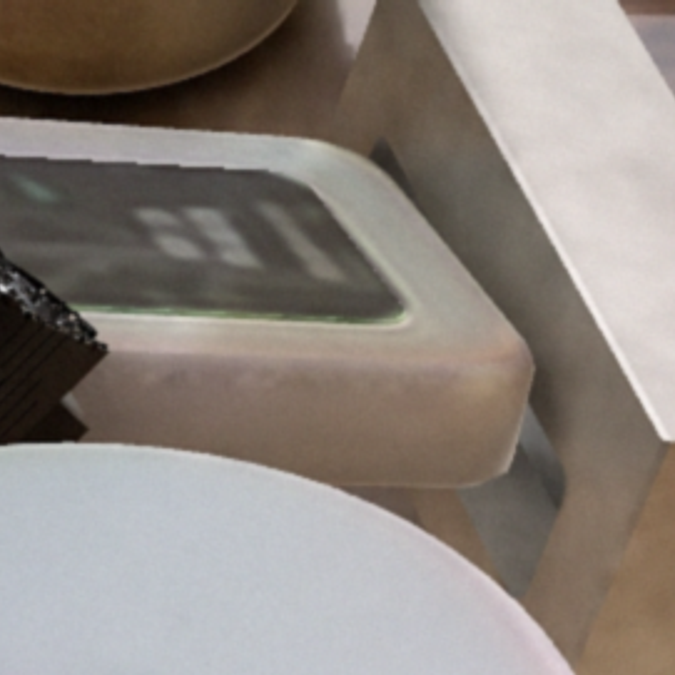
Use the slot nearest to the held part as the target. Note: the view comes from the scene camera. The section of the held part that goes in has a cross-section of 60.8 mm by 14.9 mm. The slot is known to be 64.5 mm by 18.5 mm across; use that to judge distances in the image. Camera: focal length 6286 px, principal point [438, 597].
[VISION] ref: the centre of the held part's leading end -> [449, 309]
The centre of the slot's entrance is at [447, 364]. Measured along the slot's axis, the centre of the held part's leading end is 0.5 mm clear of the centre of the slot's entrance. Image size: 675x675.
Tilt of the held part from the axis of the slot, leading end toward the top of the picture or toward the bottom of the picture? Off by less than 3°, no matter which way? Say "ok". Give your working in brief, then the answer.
Leading end at [449, 309]
30 mm back along its center line: [207, 297]
If it were straight, that would be at [208, 298]
The difference has a component of 1.7 px toward the top of the picture
At about 9.03 px/mm, that's 1.7 / 9.03 = 0.2 mm
Its back end leans asin(0.2 / 30) = 0° that way
=> ok
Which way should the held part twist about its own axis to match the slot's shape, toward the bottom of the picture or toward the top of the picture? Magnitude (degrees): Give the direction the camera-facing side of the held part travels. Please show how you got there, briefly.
Across its leading end, its midline runs from [434, 364] to [464, 253]
Matched to the slot, that would run from [430, 357] to [468, 259]
So it's rolled about 11° toward the top of the picture
=> 11° down
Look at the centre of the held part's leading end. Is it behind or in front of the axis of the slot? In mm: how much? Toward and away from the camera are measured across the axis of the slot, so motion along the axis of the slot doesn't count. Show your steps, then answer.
Leading end at [449, 309], slot at [447, 364]
Gap along the axis ≈ 0.5 mm
Pushed straight in, it lands at [453, 309]
Its miss has a component of 3.7 px toward the viewer
Scale that way ≈ 3.98 px/mm
Offset = 3.7 / 3.98 = 0.9 mm
=> 0.9 mm in front
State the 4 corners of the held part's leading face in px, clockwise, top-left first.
[381, 155], [551, 358], [520, 471], [352, 264]
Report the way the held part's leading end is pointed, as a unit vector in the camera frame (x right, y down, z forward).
[0.90, 0.02, 0.44]
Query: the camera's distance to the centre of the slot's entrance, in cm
71.2 cm
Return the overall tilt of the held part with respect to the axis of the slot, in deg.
0
